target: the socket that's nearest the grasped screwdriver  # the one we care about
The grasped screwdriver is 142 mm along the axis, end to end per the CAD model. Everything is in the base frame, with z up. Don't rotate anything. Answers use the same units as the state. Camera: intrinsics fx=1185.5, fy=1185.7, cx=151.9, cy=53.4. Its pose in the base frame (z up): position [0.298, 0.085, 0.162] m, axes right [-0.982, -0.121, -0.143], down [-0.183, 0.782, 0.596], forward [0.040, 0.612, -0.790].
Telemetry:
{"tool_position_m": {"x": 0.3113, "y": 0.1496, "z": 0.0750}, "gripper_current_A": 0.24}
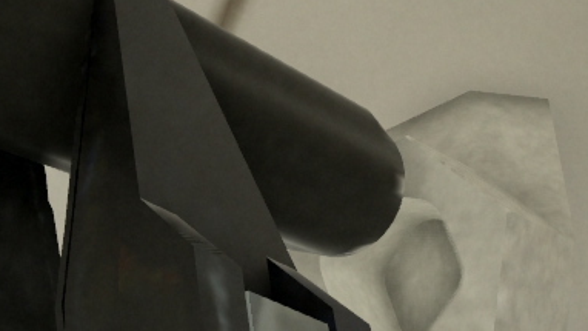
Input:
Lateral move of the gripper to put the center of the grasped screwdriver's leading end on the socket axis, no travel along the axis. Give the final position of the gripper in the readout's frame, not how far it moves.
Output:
{"x": 0.3154, "y": 0.1562, "z": 0.0780}

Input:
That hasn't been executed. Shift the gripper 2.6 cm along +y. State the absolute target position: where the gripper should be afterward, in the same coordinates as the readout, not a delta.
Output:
{"x": 0.3113, "y": 0.1756, "z": 0.0750}

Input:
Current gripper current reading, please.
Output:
0.24 A
